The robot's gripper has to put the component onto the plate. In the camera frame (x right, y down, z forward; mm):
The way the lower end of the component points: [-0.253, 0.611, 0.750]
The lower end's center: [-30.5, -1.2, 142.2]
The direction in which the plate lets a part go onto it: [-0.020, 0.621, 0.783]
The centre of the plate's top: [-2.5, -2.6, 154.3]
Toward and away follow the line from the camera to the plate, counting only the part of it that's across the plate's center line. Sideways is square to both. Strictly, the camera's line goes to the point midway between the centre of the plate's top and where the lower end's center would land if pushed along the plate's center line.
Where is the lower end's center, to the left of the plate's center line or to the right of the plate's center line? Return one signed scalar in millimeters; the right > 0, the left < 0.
-29.1

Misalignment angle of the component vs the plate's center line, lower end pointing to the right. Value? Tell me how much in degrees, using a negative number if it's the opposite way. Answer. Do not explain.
-13

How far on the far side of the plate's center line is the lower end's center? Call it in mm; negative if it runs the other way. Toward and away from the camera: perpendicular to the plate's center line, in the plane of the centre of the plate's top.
-4.3
